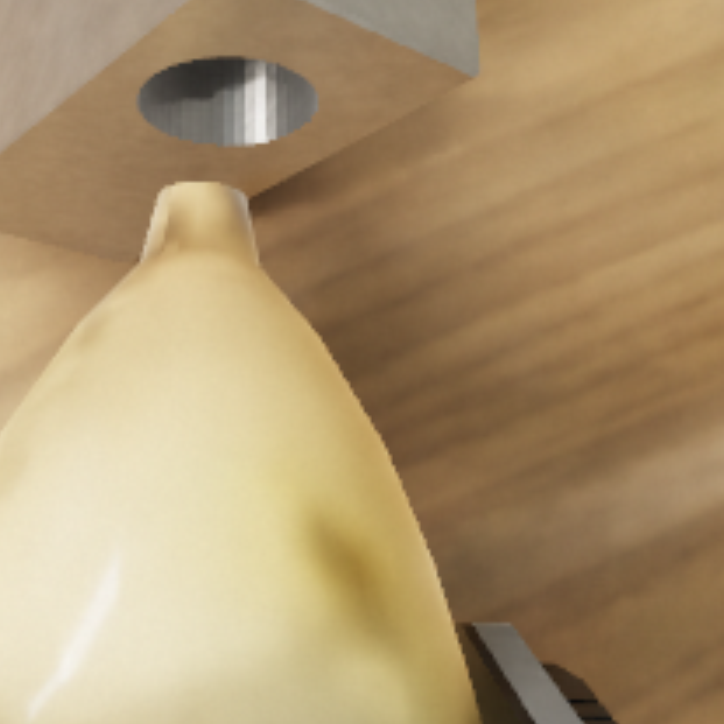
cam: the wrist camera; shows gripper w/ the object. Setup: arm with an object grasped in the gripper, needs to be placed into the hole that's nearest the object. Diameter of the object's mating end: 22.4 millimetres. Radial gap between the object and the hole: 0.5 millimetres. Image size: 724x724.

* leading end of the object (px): (202, 193)
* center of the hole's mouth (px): (227, 104)
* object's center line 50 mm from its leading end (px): (188, 570)
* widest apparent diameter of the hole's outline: 181 px
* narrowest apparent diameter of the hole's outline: 89 px
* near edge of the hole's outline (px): (229, 56)
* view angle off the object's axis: 66°
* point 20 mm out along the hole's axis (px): (226, 249)
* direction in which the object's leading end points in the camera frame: [0.03, -0.96, 0.29]
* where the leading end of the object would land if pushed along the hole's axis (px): (203, 137)
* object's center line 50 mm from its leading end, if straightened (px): (197, 570)
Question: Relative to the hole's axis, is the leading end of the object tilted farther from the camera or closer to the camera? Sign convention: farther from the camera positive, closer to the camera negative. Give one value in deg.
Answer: 0
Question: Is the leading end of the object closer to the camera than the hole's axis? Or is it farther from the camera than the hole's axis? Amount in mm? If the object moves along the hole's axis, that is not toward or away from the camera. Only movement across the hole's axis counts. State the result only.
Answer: farther, 9.4 mm
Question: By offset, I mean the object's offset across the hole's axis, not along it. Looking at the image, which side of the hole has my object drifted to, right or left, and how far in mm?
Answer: Left, 3.2 mm
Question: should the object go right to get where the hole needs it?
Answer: yes
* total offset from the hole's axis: 9.9 mm
